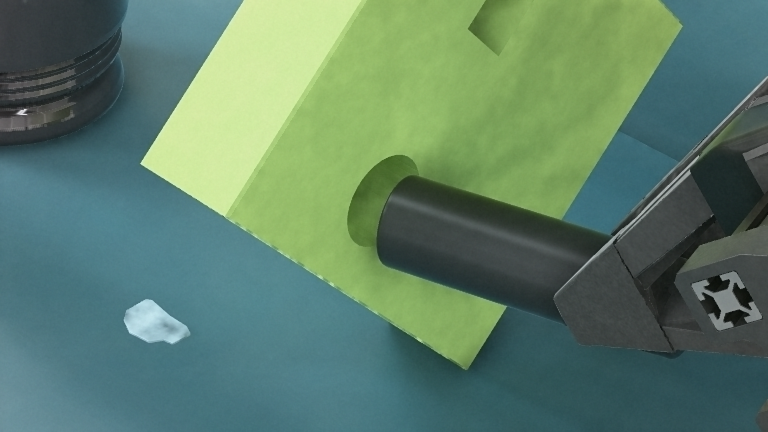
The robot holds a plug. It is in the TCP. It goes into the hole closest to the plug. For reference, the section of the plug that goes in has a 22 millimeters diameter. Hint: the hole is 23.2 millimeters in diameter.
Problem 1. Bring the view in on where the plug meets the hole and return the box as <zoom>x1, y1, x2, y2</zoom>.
<zoom>280, 50, 660, 430</zoom>
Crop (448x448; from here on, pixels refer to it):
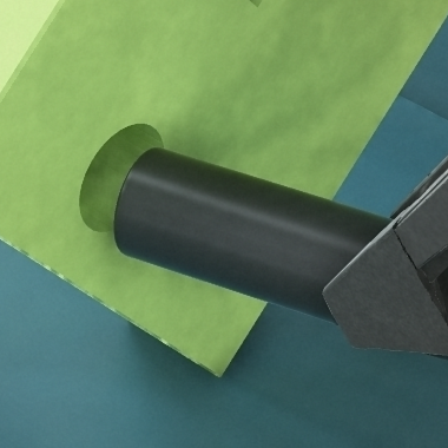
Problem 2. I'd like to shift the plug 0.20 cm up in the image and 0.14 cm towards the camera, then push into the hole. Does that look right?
Not yet. Swing the plug's tail end 12° down in the image and 10° towards the camera, pivoting on its leading end. Then make that move, and push it straight in.
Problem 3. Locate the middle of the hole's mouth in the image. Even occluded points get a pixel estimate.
[122, 178]
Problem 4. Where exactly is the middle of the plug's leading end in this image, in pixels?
[139, 200]
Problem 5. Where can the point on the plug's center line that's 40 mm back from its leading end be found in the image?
[325, 259]
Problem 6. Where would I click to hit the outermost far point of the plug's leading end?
[159, 214]
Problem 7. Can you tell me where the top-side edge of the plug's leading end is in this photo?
[158, 147]
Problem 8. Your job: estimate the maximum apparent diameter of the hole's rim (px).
119 px
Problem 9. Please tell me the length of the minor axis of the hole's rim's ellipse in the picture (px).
68 px
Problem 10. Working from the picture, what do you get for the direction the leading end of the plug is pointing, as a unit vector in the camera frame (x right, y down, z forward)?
[-0.87, -0.28, 0.41]
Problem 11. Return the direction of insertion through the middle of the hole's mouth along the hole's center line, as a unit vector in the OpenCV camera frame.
[-0.71, -0.42, 0.57]
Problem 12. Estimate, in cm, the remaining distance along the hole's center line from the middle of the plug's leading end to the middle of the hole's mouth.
0.53 cm
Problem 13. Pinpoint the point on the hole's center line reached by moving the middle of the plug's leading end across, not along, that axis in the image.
[141, 189]
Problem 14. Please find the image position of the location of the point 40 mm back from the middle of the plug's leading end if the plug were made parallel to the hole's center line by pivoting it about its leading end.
[292, 291]
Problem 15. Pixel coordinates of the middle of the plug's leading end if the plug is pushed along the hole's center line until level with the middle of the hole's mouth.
[120, 189]
